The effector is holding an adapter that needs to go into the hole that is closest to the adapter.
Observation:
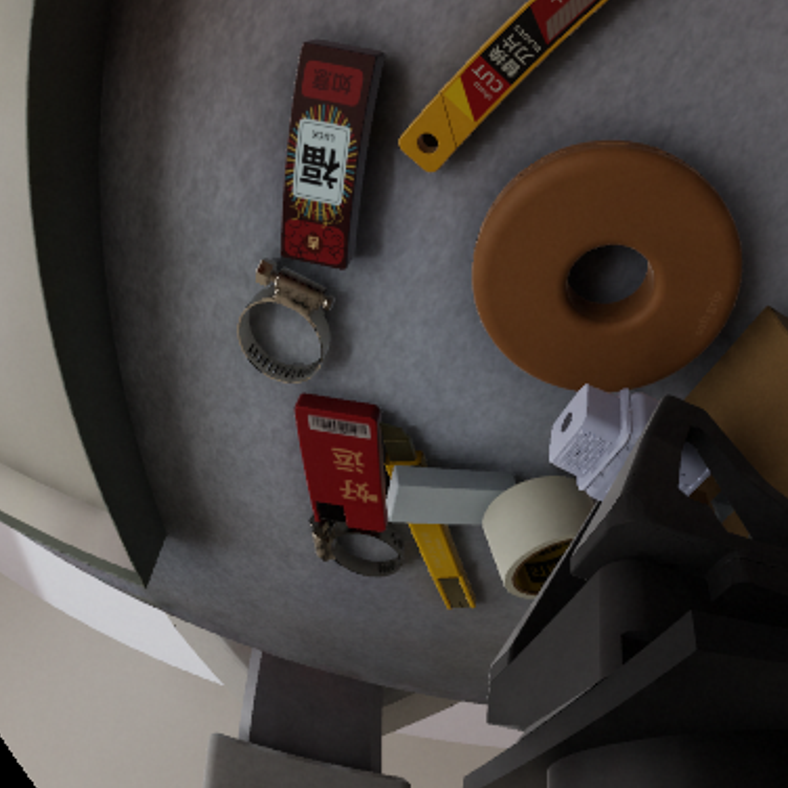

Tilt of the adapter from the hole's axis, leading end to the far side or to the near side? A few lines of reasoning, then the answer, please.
If it were straight, the adapter would be seen about 50° from end-on
It's seen about 57° from end-on
Its tail end leans 57 - 50 = 7° to the far side, so its leading end points to the near side
Answer: near side

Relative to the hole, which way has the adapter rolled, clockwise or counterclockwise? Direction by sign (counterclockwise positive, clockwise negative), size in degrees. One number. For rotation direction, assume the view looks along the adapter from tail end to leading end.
-4

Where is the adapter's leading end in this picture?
[719, 489]

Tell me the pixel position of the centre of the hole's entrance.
[734, 494]

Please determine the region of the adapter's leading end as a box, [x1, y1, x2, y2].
[703, 468, 735, 509]

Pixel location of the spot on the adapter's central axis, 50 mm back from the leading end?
[580, 428]

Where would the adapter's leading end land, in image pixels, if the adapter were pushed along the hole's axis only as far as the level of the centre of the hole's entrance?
[733, 494]

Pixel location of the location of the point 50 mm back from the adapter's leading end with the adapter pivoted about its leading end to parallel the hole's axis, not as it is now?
[585, 436]
